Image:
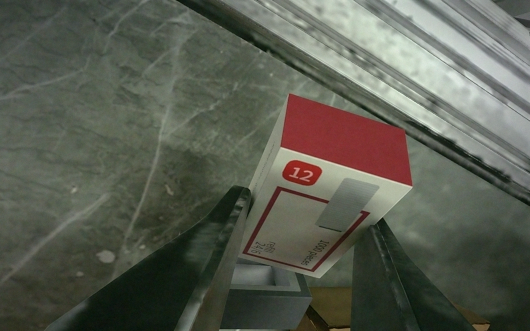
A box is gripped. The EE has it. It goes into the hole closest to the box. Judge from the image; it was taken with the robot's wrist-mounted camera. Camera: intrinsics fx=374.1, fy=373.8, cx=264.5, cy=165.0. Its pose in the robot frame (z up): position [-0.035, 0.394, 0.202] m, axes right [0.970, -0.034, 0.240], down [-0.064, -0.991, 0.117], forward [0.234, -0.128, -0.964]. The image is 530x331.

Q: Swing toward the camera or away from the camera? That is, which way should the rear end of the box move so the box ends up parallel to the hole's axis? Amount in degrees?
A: Away, 20 degrees
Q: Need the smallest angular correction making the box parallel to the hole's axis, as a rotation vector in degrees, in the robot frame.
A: [-20, 6, -3]
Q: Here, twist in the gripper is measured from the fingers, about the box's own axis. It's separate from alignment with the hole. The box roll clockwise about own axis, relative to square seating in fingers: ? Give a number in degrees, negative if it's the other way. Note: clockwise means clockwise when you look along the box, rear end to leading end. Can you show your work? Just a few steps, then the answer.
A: Across its leading end, its midline runs from [234, 230] to [321, 253]
Square in the fingers, that would run from [235, 229] to [320, 254]
So it's rolled about 1° counterclockwise
=> -1
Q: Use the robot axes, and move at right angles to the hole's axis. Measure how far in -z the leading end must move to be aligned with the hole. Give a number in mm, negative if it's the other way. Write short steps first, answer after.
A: Move right ≈ -10.3 mm, along [0.86, -0.39, 0.34]
Move away from the camera ≈ 2.1 mm, along [0.47, 0.30, -0.83]
z: -10.3 × 0.34 + 2.1 × -0.83 = -5.2 mm
=> 5.2
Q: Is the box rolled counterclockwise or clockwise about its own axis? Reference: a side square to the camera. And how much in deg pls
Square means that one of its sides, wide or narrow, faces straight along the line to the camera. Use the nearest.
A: Counterclockwise, 23 degrees
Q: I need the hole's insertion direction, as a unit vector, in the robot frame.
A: [-0.22, -0.87, -0.44]
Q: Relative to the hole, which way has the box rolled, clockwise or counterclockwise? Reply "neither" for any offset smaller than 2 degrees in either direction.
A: Clockwise
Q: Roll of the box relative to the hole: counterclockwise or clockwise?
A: Clockwise
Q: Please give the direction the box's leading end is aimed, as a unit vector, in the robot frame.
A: [-0.12, -0.68, -0.72]
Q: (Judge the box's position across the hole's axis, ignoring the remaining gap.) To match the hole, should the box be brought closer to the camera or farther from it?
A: Farther
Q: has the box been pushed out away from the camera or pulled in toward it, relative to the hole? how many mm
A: pulled in toward the camera, 2.1 mm
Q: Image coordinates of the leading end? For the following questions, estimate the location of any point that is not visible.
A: [278, 242]
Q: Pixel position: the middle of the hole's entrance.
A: [244, 263]
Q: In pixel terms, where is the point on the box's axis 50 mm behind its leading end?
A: [324, 173]
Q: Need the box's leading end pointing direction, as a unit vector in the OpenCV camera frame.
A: [-0.27, 0.60, 0.76]
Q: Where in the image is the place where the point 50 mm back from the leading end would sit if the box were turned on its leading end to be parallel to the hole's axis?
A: [321, 140]
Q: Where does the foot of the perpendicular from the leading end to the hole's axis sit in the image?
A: [257, 229]
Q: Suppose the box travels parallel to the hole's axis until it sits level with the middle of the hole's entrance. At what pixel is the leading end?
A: [264, 275]
